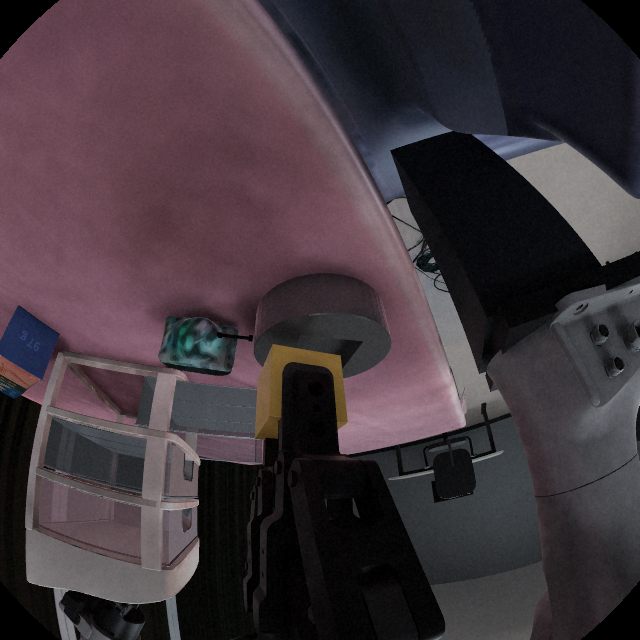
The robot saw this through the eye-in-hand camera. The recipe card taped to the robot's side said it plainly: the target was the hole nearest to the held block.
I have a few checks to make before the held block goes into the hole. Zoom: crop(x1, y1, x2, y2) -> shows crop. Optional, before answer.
crop(180, 160, 460, 440)
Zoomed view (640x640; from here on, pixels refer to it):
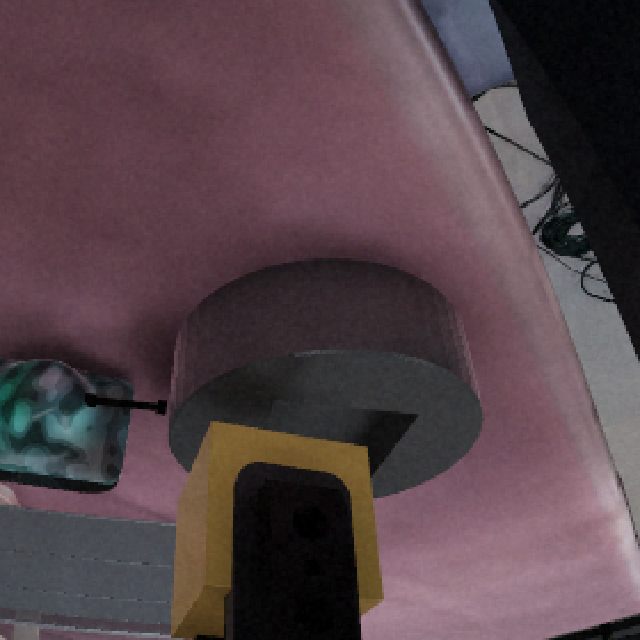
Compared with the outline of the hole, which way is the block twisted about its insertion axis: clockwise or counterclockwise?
It's twisted clockwise.
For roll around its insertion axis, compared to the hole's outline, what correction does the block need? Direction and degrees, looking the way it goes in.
Counterclockwise 6°
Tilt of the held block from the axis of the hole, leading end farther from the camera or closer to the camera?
Farther
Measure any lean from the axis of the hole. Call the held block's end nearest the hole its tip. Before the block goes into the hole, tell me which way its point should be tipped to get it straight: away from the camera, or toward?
Toward
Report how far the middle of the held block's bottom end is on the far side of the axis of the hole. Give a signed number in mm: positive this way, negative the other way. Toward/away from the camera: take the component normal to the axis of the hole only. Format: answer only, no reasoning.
-29.0
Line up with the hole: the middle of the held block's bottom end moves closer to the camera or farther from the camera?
Farther
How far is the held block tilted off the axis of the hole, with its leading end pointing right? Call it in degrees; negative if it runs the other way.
0
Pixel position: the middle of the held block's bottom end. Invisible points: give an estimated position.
(266, 475)
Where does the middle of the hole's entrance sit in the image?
(327, 445)
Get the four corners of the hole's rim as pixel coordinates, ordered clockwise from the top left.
(275, 400), (419, 414), (368, 480), (245, 472)
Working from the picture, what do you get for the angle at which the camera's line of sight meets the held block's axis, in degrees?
60°
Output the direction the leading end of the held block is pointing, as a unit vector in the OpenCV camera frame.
[-0.05, -0.77, 0.64]
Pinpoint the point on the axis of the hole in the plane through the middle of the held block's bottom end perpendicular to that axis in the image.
(333, 521)
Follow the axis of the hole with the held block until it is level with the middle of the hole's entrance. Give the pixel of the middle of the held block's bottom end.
(264, 389)
